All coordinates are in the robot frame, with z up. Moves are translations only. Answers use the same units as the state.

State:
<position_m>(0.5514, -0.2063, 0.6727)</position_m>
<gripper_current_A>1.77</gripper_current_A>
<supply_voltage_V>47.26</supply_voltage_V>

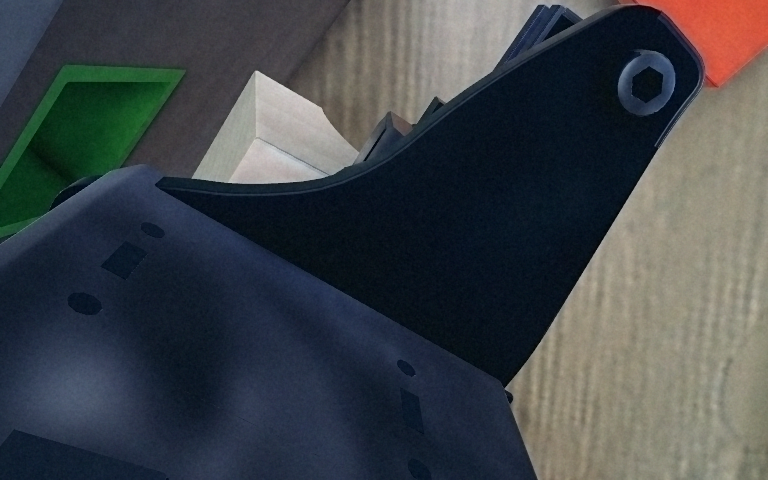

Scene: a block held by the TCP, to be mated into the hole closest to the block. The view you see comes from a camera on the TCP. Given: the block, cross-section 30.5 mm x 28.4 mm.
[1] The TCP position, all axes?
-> (0.5514, -0.2063, 0.6727)
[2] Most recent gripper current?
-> 1.77 A
